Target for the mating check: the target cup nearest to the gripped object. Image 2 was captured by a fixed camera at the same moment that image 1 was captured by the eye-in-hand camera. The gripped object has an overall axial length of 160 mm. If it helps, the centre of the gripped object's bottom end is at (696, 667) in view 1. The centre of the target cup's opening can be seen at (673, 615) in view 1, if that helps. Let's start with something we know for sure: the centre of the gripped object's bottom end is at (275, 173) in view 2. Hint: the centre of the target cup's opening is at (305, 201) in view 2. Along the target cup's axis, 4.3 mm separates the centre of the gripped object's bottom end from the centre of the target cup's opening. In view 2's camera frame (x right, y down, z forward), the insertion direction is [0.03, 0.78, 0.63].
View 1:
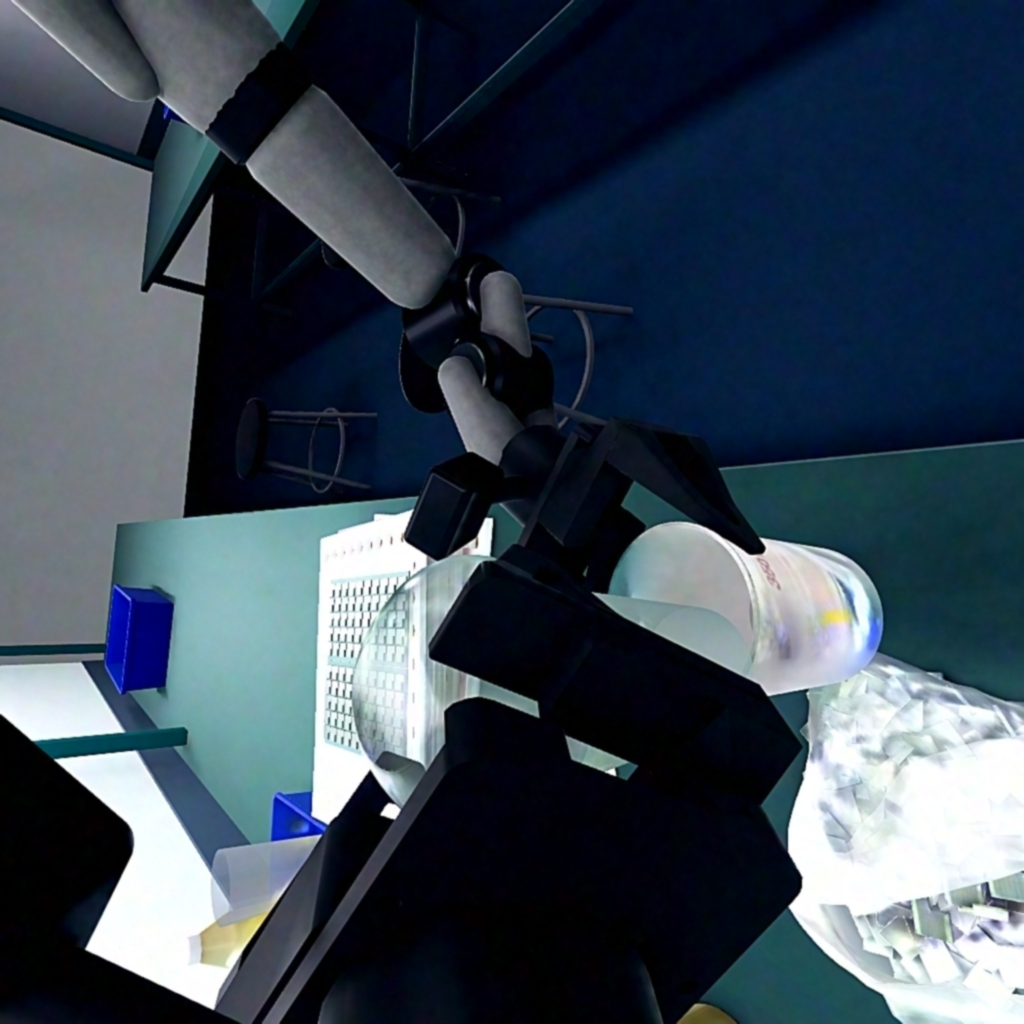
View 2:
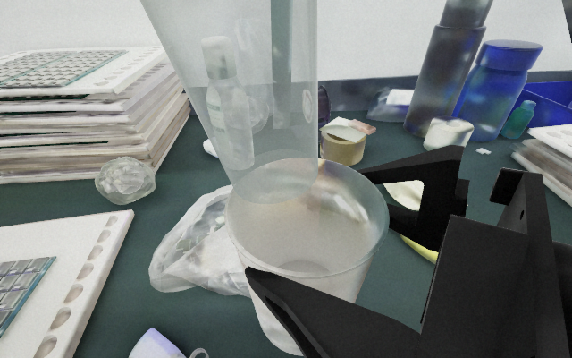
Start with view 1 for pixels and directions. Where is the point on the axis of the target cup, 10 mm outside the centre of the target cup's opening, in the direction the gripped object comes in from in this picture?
(658, 616)

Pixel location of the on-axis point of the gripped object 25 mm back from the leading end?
(664, 670)

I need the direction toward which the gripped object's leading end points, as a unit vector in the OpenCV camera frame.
[0.71, 0.10, 0.69]

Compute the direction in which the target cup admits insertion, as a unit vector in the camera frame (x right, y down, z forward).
[0.80, 0.09, 0.60]

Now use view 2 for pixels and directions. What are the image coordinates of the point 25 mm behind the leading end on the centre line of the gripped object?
(266, 137)

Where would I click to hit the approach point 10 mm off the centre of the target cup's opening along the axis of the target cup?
(305, 187)

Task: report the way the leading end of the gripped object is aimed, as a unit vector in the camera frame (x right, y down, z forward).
[0.16, 0.76, 0.63]

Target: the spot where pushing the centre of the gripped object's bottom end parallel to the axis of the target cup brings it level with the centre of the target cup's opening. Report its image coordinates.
(275, 178)

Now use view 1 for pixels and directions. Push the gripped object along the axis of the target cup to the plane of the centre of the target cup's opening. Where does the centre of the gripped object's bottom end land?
(702, 666)

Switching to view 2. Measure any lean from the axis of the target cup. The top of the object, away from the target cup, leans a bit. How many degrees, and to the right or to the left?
7.2° to the left

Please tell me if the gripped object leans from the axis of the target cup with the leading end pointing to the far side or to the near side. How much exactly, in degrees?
0.4° to the far side

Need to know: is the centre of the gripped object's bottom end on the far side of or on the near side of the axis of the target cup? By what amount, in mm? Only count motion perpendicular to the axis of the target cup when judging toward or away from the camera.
20.8 mm to the far side

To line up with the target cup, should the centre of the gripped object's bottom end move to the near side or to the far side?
Near side
